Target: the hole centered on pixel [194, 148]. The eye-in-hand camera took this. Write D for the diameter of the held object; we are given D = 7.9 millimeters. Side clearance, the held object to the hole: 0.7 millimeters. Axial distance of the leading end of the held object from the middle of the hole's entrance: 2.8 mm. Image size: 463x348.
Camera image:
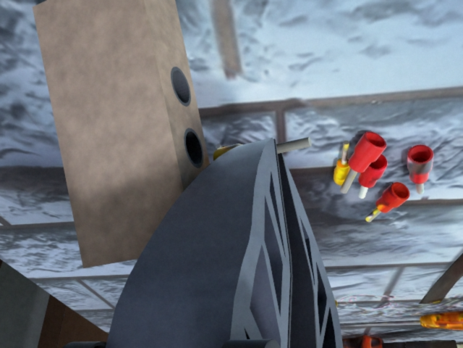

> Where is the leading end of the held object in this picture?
(219, 162)
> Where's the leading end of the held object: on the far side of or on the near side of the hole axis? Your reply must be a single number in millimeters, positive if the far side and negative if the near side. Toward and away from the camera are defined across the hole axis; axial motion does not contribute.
9
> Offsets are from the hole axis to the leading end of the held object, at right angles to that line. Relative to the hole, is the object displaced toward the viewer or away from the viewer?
Away from the viewer
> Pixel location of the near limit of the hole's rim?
(186, 149)
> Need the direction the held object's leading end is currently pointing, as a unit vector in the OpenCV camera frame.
[-0.87, 0.20, 0.45]
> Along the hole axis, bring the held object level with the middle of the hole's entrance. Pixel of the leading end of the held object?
(211, 164)
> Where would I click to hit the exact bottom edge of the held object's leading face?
(223, 175)
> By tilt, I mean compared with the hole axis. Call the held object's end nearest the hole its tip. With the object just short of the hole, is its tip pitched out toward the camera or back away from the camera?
Back away from the camera
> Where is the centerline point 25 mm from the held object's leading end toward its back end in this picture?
(300, 142)
